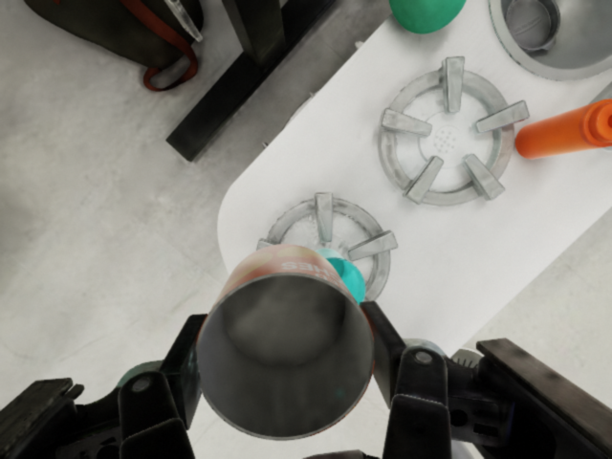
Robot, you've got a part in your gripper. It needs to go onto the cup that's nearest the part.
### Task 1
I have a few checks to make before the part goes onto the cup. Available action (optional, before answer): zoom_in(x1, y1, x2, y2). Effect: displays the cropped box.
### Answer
zoom_in(190, 189, 460, 459)
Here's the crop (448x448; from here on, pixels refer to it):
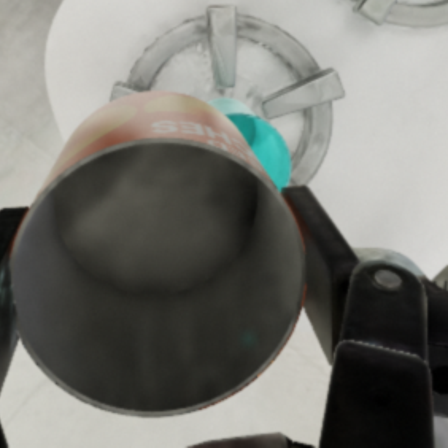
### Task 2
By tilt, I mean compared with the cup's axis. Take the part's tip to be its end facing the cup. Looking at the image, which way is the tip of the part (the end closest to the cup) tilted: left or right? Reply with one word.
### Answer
left
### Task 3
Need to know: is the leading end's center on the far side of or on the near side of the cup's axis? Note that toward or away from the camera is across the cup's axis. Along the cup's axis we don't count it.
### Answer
near side
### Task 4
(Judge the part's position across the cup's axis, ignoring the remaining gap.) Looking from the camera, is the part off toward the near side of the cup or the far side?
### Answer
Near side
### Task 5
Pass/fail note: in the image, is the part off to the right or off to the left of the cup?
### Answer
Off to the left
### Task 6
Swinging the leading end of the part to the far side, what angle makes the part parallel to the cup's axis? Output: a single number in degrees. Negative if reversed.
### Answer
+1
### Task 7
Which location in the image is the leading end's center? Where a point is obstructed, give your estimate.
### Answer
(157, 189)
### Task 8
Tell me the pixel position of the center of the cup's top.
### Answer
(236, 167)
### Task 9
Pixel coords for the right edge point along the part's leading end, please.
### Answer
(256, 175)
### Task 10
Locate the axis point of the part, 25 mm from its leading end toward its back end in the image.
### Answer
(158, 222)
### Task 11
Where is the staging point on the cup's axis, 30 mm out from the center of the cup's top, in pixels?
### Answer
(244, 192)
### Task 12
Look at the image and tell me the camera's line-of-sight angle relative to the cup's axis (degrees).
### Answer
19 deg
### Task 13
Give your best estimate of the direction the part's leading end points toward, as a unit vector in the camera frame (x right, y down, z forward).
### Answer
[-0.08, -0.14, 0.99]
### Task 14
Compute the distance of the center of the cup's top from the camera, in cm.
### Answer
23.3 cm
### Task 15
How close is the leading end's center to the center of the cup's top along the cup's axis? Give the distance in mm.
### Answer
59.1 mm
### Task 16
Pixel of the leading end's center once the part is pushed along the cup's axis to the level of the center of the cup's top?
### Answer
(163, 141)
